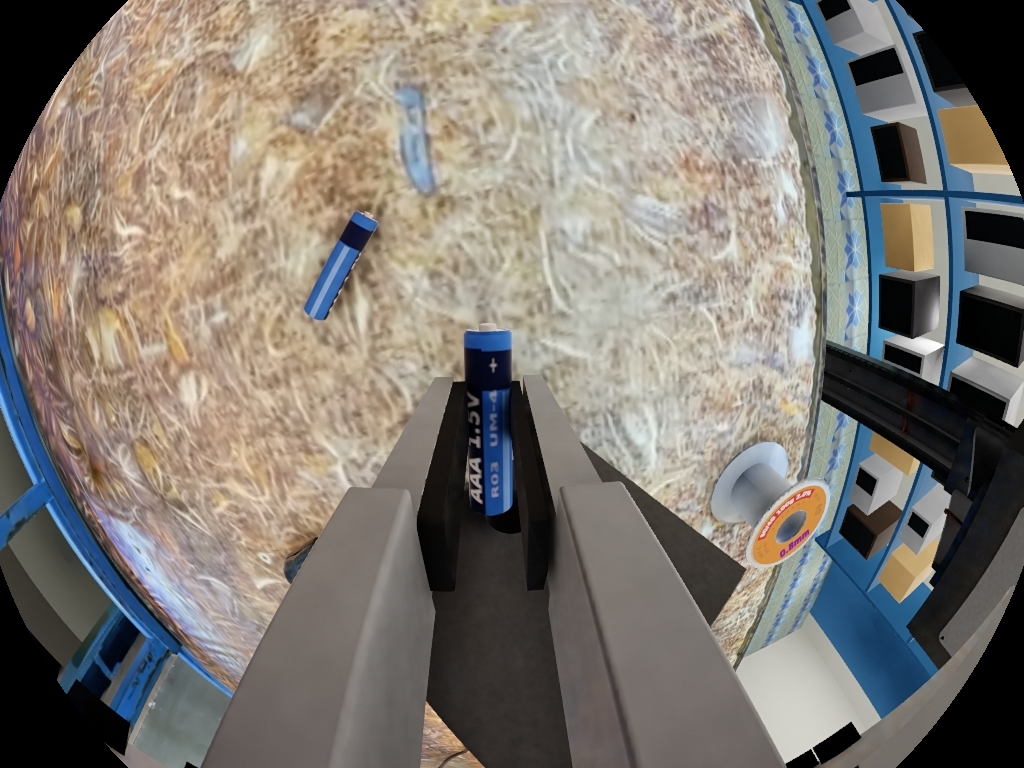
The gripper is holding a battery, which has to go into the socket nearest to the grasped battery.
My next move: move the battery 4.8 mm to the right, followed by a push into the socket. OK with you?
No. Swing the battery's back end 2 degrees to the right and 26 degrees nearer to the camera, pivoting on its leading end. Then make that move, and guide it straight in.
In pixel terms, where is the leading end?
(491, 506)
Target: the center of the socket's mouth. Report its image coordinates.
(510, 510)
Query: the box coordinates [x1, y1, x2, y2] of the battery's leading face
[470, 495, 512, 517]
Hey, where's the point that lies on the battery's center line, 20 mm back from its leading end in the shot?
(489, 428)
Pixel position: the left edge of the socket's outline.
(484, 509)
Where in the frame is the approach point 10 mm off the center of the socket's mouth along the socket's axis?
(512, 487)
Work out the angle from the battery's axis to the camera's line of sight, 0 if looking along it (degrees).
58 degrees
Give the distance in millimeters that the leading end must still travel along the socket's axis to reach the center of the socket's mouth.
2.3 mm
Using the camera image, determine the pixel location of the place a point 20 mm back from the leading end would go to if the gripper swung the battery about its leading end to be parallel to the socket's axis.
(490, 453)
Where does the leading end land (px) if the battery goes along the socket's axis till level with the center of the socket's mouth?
(491, 511)
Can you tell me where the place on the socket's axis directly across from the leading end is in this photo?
(511, 505)
